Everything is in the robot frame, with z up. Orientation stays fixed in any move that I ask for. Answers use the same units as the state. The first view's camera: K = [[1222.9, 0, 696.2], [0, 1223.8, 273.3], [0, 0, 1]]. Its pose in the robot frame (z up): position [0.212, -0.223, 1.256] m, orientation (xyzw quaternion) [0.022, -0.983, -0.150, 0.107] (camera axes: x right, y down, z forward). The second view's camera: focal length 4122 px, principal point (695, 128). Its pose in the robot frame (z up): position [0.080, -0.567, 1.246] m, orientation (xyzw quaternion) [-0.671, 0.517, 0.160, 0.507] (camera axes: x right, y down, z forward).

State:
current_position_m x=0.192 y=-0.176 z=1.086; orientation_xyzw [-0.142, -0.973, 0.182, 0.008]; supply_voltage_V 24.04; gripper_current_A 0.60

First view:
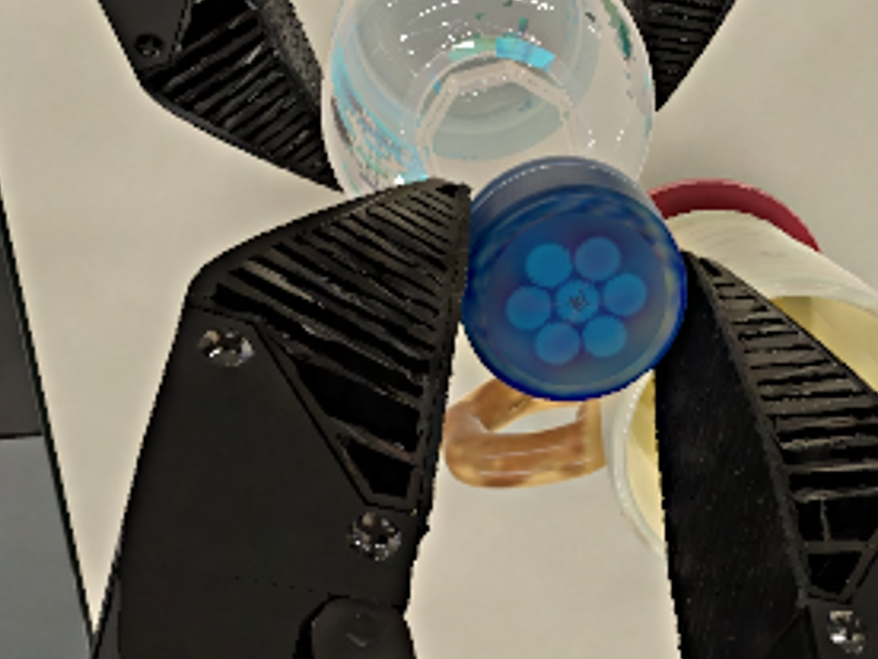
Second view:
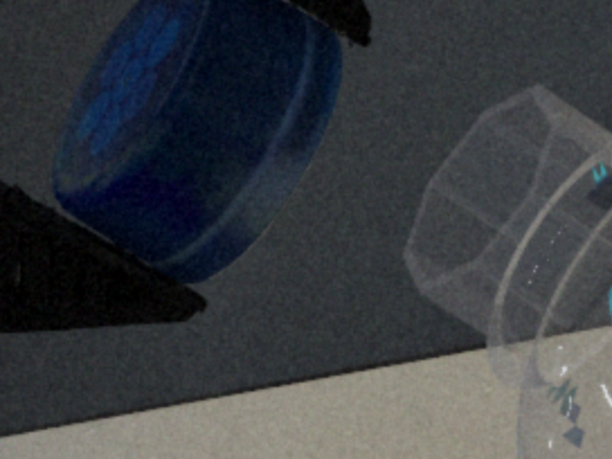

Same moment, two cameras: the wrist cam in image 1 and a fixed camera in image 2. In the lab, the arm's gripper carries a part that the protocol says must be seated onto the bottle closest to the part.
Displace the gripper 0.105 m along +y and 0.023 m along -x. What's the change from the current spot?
x=-0.023 y=0.105 z=0.000
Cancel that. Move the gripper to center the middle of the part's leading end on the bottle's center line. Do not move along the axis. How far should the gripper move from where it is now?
x=0.007 y=-0.011 z=0.000
